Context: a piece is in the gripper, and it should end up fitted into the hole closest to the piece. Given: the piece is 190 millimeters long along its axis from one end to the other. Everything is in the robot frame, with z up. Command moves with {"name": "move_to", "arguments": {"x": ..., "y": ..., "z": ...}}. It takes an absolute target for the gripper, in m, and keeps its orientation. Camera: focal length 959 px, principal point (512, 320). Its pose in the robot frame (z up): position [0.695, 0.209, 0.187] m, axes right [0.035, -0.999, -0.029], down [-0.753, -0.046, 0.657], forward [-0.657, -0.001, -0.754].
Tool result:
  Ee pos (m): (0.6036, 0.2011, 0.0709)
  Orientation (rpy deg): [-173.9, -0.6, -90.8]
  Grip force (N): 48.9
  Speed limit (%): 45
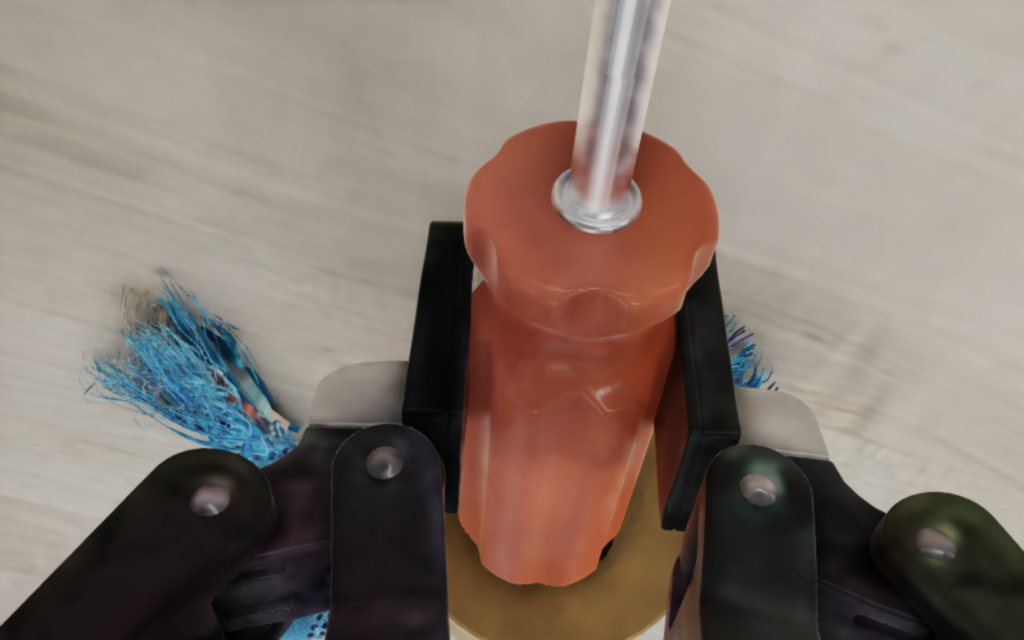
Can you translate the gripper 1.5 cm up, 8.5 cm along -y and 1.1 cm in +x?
{"name": "move_to", "arguments": {"x": 0.6146, "y": 0.1161, "z": 0.0859}}

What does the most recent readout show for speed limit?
45%

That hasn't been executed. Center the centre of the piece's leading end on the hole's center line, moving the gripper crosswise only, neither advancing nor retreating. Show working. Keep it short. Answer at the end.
Now at (0.6036, 0.2011, 0.0709)
Move by (0.0027, -0.0030, -0.0058)
x: 0.6036 + 0.0027 = 0.6063
y: 0.2011 - 0.0030 = 0.1981
z: 0.0709 - 0.0058 = 0.0651
Answer: {"name": "move_to", "arguments": {"x": 0.6063, "y": 0.1981, "z": 0.0651}}
